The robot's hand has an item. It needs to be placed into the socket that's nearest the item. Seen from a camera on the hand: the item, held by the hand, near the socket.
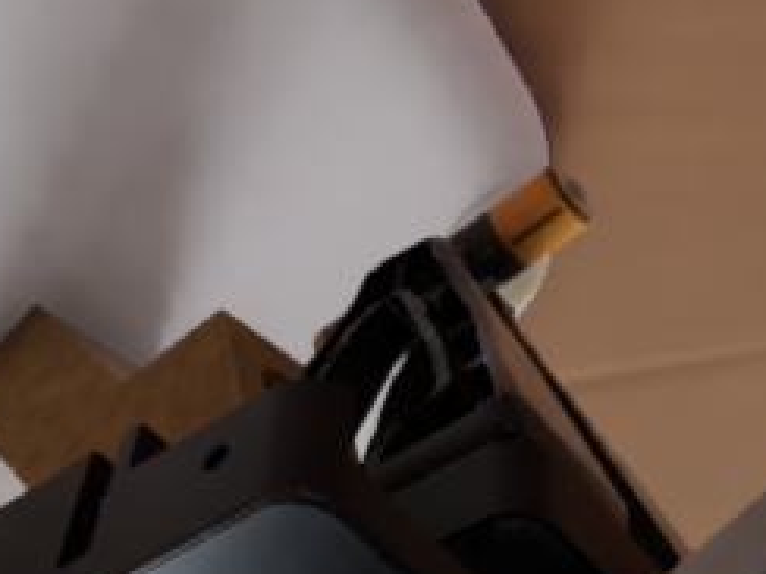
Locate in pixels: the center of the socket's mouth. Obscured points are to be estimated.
(285, 397)
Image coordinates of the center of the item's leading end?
(333, 363)
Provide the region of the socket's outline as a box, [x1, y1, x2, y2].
[261, 367, 308, 427]
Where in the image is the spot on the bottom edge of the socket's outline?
(305, 426)
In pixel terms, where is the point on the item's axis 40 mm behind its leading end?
(551, 207)
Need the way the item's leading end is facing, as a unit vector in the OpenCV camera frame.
[-0.76, 0.57, 0.30]
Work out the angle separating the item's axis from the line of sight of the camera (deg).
68.6°
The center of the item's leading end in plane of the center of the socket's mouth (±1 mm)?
no
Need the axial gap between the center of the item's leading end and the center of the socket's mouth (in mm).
11 mm
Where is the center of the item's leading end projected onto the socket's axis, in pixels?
(338, 358)
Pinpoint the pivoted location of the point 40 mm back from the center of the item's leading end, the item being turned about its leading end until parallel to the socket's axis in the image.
(551, 206)
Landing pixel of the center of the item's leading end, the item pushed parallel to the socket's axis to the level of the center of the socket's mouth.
(279, 402)
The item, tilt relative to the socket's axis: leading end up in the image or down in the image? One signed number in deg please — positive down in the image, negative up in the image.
-0.2
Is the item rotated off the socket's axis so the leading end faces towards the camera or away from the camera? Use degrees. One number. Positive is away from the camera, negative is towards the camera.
0.3
